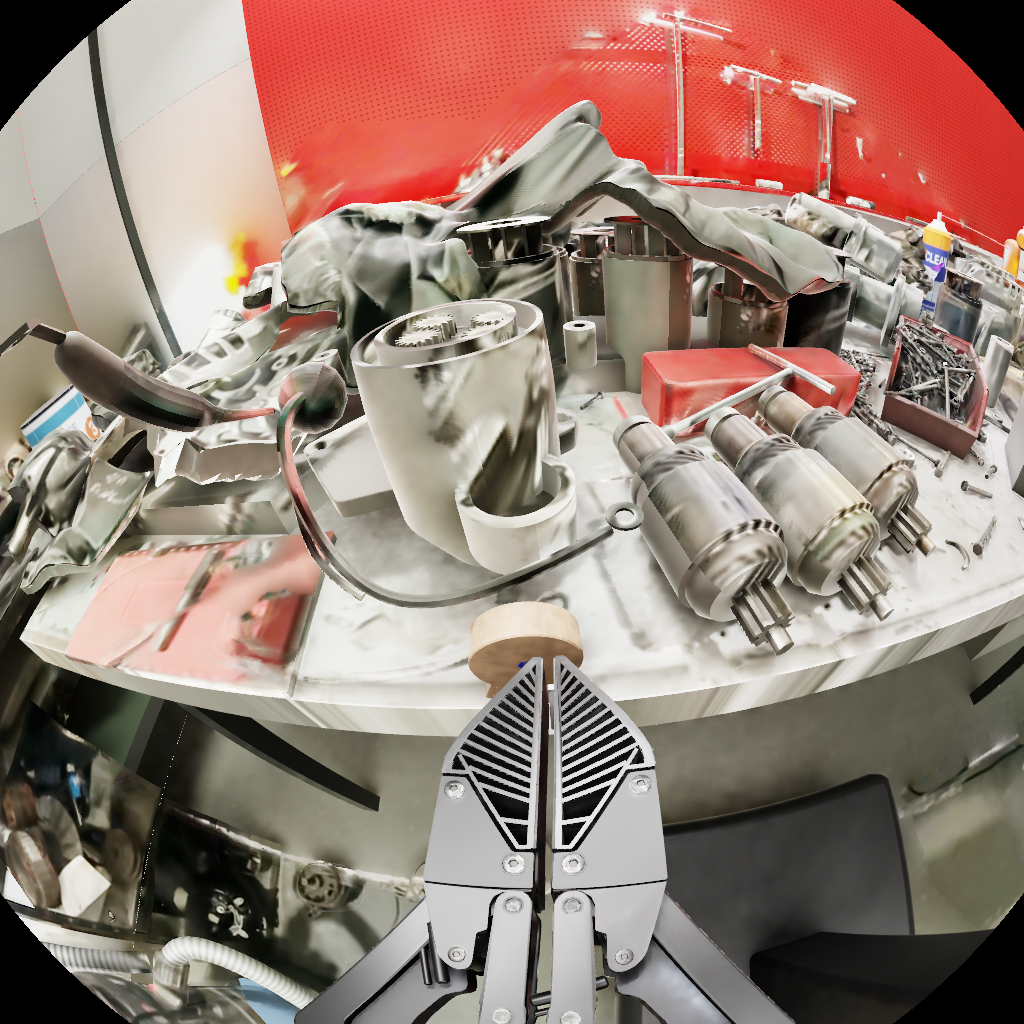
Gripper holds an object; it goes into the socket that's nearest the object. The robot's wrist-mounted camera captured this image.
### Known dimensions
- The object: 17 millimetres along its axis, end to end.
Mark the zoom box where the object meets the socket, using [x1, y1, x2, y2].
[500, 630, 610, 740]
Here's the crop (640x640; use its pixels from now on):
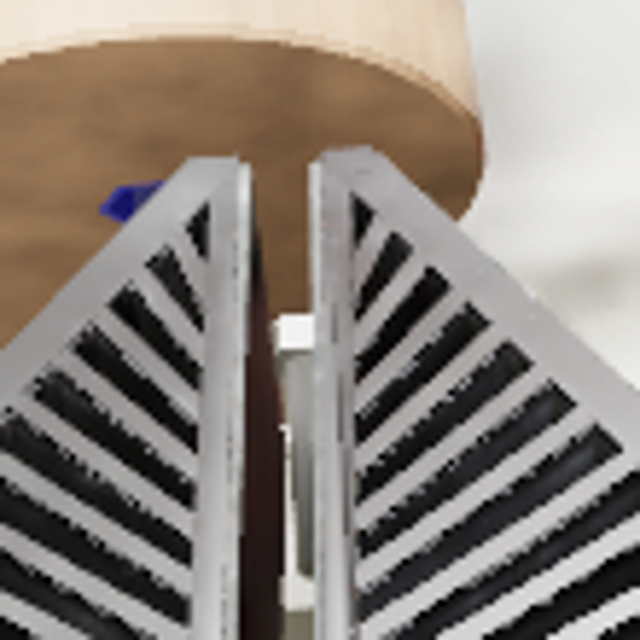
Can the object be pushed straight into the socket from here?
No. Tilt the object's tail end 10.9 degrees further from the camera, pivoting on its leading end. Shift the object 8.7 mm to the left and 3.1 mm further from the camera. Then slide it straight in.
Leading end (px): [302, 336]
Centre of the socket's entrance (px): [153, 205]
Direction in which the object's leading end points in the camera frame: [-0.01, -0.52, 0.85]
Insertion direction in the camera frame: [-0.04, -0.67, 0.74]
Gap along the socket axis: 11.7 mm
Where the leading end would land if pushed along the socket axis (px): [286, 172]
